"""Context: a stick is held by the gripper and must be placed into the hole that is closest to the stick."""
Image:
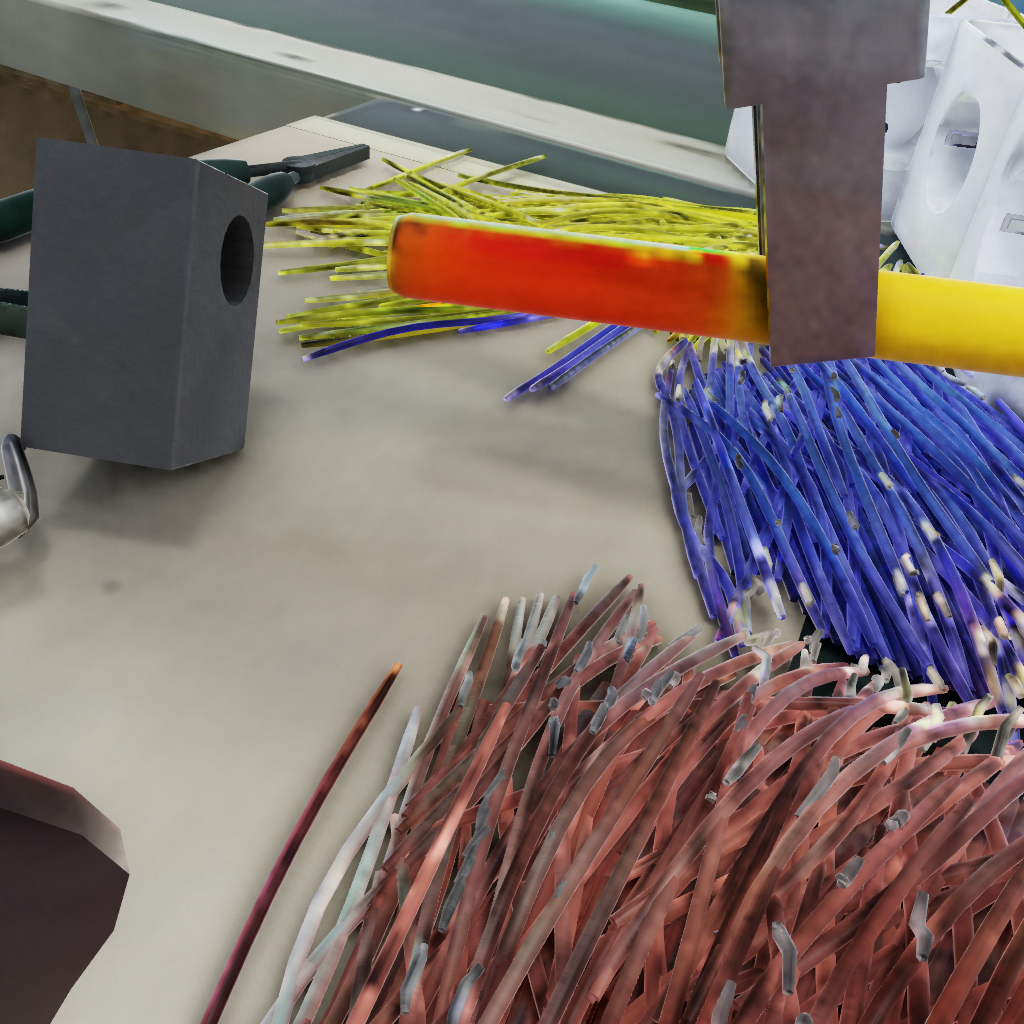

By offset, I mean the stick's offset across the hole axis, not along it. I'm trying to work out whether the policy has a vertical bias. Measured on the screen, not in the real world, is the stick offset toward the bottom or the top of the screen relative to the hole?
Top

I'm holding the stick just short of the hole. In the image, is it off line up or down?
up
